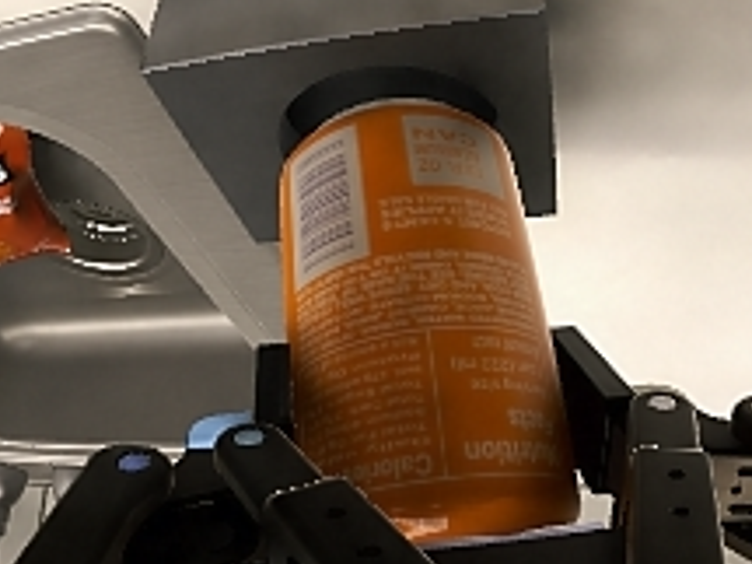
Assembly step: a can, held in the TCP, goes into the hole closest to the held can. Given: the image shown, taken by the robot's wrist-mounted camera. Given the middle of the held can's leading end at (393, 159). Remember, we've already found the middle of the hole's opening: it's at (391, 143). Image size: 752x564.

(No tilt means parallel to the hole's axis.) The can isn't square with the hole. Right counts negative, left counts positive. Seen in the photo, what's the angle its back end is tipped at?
-7°

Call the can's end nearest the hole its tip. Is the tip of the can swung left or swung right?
It's swung left.

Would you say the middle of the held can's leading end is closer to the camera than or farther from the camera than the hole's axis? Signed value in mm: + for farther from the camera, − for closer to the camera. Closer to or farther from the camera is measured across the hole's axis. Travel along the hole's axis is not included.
-0.4
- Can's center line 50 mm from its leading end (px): (416, 339)
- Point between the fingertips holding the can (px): (417, 368)
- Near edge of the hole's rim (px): (391, 65)
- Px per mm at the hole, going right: 3.8
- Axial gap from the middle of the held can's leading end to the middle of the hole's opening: 5.4 mm
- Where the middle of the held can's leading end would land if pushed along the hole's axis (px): (393, 143)
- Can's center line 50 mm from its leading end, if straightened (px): (391, 340)
